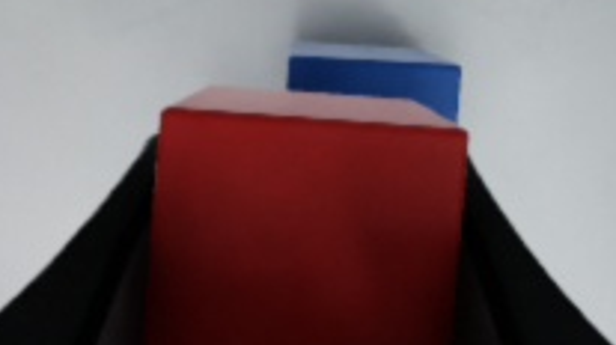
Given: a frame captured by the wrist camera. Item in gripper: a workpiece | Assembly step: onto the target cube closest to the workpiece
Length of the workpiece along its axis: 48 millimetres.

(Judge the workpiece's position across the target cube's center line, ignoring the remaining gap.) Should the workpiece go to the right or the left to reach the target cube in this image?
The right
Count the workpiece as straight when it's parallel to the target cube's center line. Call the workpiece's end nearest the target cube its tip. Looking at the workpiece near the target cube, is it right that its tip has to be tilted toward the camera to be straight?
Yes
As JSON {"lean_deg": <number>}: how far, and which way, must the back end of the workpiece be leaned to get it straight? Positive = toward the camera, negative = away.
{"lean_deg": -4.3}
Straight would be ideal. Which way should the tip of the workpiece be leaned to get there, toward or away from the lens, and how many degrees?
Toward the lens, 4.3°
